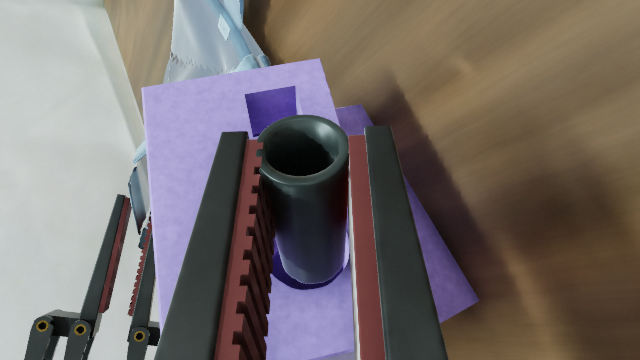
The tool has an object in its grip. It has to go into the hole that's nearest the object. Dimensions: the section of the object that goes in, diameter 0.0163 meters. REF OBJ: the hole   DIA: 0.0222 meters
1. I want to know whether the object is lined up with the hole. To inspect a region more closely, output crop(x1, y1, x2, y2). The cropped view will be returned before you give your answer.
crop(190, 40, 510, 360)
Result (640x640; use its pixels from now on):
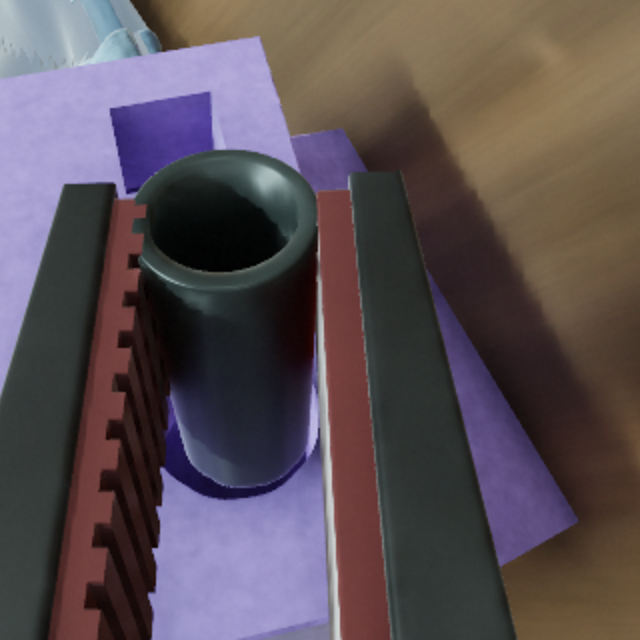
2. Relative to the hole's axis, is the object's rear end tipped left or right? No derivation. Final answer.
left
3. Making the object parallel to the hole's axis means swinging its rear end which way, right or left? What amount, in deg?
right, 4 degrees
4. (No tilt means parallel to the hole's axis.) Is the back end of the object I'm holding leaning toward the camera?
No.
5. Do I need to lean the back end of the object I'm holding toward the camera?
Yes.
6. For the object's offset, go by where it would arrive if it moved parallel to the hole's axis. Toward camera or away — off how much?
5 mm toward the camera.
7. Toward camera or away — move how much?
5 mm away from the camera.
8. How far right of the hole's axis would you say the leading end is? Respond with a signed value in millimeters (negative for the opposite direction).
2
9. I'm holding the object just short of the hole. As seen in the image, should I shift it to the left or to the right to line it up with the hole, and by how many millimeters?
To the left, 2 mm
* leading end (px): (246, 432)
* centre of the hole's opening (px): (233, 413)
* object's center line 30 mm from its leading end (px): (229, 270)
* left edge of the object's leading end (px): (181, 433)
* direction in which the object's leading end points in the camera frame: [0.04, 0.63, 0.78]
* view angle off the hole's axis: 19 degrees
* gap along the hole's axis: 8 mm
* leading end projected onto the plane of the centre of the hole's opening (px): (245, 453)
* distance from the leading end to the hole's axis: 5 mm
